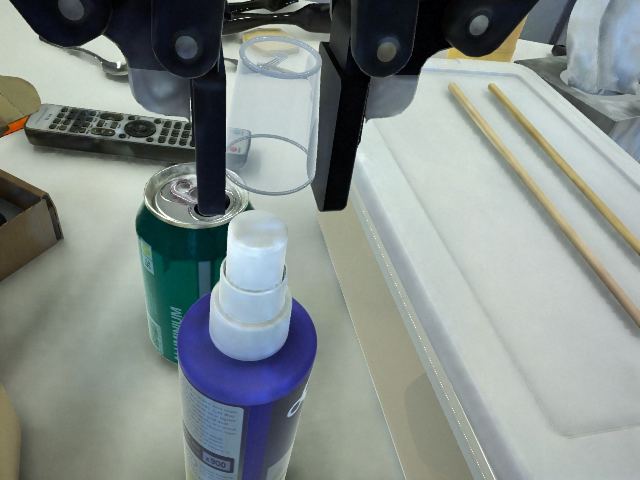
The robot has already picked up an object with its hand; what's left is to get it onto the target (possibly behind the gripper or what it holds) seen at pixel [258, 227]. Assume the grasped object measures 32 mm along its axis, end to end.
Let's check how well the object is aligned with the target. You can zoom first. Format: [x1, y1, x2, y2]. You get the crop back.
[130, 10, 420, 300]
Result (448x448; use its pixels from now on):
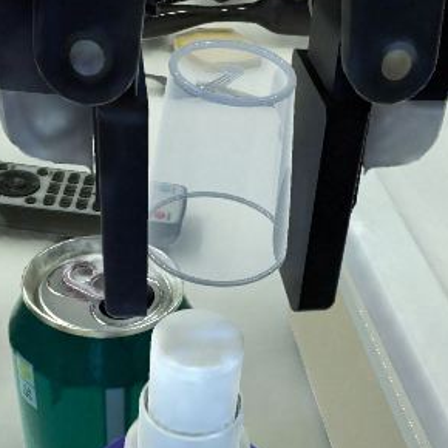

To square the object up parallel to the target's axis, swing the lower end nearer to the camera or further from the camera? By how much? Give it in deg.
nearer, 4.0°

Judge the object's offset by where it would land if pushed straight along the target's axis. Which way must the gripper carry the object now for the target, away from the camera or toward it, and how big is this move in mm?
Toward the camera, 3 mm.

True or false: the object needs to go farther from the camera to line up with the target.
False

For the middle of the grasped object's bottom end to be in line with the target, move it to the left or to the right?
left

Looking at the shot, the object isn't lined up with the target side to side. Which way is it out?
Right
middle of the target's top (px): (198, 336)
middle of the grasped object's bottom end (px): (214, 238)
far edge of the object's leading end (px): (218, 195)
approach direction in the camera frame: [-0.15, 0.73, 0.67]
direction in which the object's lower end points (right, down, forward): [-0.16, 0.68, 0.71]
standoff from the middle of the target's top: 20 mm
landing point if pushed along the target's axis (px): (206, 325)
